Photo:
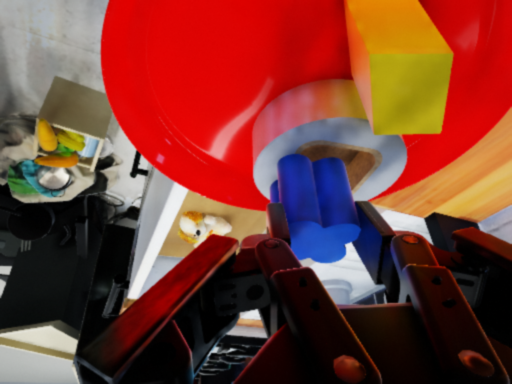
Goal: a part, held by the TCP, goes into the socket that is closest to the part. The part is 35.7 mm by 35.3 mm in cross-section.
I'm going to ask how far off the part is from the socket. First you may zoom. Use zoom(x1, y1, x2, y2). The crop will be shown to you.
zoom(180, 70, 410, 300)
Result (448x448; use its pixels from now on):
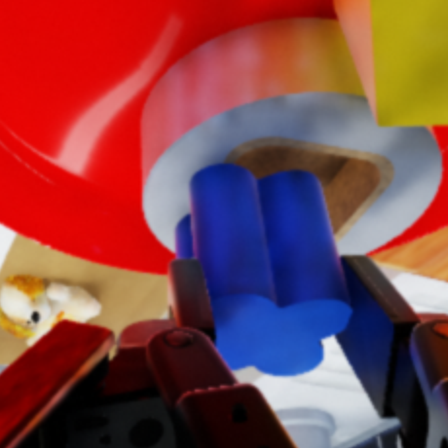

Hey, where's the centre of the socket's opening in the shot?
(289, 201)

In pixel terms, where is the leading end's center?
(245, 212)

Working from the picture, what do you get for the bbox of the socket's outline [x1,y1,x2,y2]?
[194, 138, 395, 250]

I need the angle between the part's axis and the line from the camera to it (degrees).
50°

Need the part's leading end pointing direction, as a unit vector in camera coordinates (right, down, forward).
[-0.03, -0.78, 0.63]

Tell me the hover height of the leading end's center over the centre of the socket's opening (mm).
1.8 mm

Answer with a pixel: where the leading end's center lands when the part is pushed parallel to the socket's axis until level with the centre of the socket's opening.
(244, 207)

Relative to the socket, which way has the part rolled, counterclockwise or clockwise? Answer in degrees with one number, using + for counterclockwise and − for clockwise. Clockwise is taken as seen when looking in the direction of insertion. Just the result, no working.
6

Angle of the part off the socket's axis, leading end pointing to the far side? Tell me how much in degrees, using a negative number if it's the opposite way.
5

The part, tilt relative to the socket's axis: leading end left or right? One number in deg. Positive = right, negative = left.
-1

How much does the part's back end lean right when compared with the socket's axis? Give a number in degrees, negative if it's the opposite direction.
1

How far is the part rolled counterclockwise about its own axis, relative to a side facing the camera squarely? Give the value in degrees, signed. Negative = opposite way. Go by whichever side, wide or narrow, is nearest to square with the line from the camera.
-21

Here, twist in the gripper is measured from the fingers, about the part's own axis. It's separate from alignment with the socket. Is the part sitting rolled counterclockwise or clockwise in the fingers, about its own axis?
Clockwise
